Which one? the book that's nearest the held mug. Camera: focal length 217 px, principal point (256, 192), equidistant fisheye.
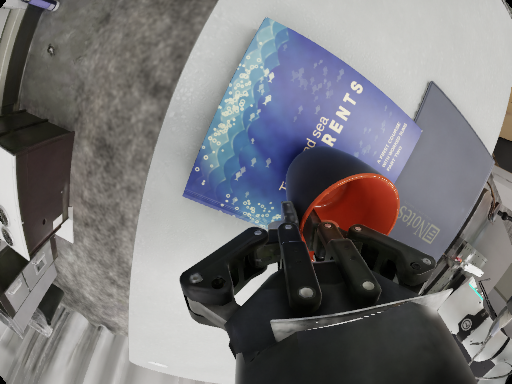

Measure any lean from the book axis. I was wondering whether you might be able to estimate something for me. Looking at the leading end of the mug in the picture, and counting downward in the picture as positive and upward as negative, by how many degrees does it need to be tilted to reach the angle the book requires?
+6°

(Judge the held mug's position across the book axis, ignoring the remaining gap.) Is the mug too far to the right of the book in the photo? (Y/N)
N

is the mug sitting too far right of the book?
no

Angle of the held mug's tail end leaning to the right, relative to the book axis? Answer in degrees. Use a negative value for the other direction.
1

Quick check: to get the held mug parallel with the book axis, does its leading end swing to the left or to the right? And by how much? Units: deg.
1 degree right

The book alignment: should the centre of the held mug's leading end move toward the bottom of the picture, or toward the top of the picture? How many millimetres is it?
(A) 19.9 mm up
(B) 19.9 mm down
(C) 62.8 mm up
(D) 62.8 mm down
A

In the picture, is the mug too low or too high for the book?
It's too low in the picture.

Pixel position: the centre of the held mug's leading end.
(317, 177)

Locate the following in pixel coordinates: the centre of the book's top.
(320, 156)

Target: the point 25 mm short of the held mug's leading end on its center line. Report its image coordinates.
(326, 188)

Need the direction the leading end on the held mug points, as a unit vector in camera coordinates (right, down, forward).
[-0.09, -0.50, 0.86]

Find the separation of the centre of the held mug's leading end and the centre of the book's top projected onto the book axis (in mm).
9.9

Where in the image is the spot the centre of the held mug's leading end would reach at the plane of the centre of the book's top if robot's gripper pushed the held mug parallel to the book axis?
(314, 174)

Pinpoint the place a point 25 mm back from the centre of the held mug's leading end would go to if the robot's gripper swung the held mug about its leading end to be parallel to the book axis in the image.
(326, 186)
